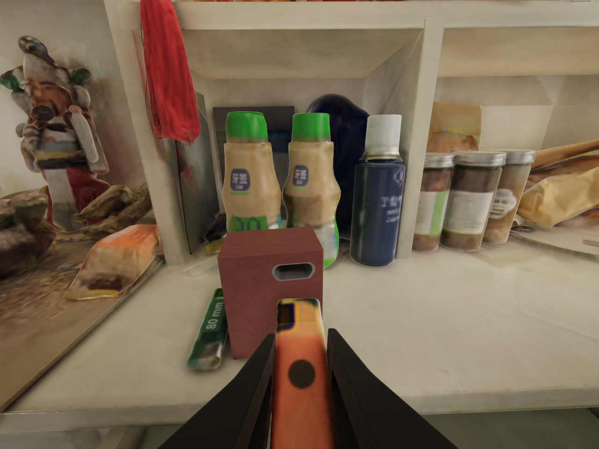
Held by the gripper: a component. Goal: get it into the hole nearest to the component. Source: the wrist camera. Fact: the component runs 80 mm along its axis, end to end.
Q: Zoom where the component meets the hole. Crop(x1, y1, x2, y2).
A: crop(160, 159, 450, 449)
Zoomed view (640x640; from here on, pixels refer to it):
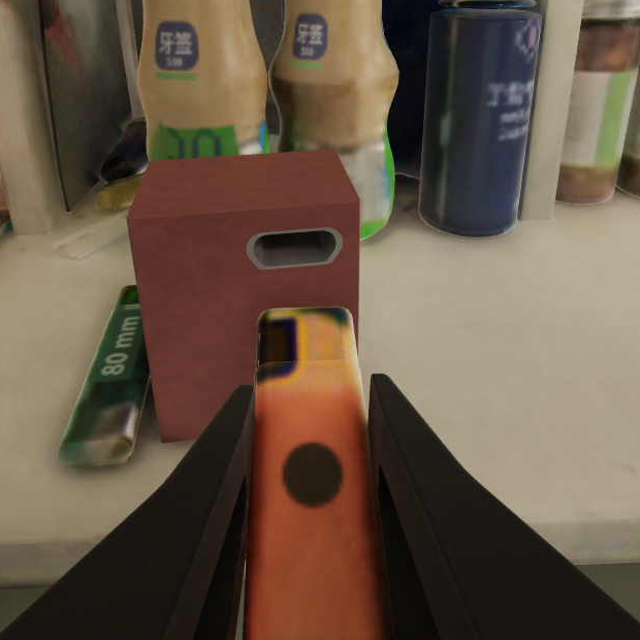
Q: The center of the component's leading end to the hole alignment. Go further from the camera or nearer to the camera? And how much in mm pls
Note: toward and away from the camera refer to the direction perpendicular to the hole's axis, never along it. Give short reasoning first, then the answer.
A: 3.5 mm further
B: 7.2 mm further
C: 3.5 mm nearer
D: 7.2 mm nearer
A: Leading end at [304, 318], hole at [295, 248]
Gap along the axis ≈ 25.7 mm
Pushed straight in, it lands at [294, 259]
Its miss has a component of 10.8 px further from the camera
Scale that way ≈ 3.07 px/mm
Offset = 10.8 / 3.07 = 3.5 mm
Answer: C
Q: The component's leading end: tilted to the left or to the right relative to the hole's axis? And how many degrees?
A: right, 7 degrees
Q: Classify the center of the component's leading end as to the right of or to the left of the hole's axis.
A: left
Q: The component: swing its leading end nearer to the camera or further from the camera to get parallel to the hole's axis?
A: further
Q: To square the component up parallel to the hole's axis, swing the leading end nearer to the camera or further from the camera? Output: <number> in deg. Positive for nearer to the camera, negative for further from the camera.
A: -14
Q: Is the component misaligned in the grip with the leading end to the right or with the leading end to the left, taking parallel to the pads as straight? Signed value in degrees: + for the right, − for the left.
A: -3
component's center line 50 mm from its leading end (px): [316, 577]
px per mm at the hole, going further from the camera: 3.1
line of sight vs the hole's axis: 31 degrees
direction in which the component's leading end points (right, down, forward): [-0.04, -0.56, 0.83]
